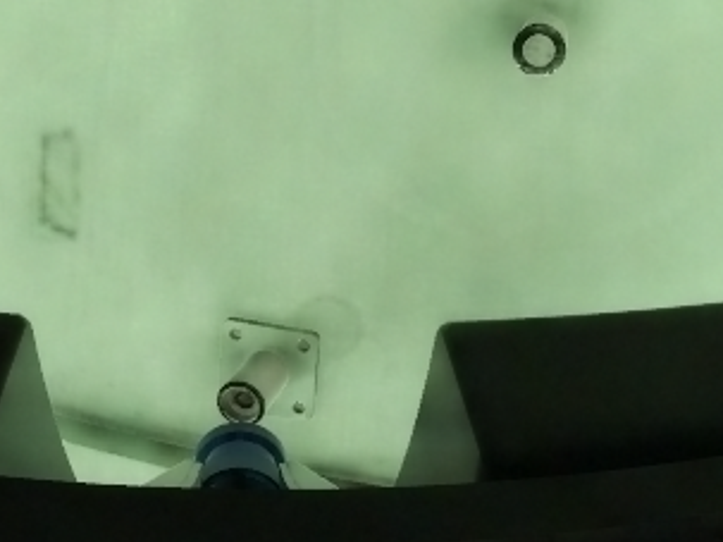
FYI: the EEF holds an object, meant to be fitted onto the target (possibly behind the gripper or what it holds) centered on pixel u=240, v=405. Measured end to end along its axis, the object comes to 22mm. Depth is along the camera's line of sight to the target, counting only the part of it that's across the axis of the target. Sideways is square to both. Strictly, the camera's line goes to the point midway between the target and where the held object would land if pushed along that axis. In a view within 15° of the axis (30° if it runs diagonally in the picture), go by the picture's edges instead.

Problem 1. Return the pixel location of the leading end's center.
x=240, y=459

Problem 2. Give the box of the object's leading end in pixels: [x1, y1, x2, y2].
[194, 420, 286, 497]

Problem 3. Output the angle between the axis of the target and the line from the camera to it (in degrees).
32

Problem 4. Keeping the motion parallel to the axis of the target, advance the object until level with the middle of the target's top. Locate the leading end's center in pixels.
x=259, y=433

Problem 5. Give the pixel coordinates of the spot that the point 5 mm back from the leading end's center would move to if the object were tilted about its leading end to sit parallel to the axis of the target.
x=230, y=473

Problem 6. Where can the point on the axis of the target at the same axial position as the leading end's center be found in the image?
x=220, y=429

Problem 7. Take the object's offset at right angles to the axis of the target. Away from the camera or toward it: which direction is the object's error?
Away from the camera.

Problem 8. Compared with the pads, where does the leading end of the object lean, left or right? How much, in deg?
0°

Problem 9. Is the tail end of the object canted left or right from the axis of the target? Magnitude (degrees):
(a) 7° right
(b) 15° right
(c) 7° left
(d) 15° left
b

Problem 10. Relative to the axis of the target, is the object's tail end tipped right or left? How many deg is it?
15° right

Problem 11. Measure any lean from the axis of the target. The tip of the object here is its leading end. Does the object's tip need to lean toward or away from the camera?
It needs to lean toward the camera.
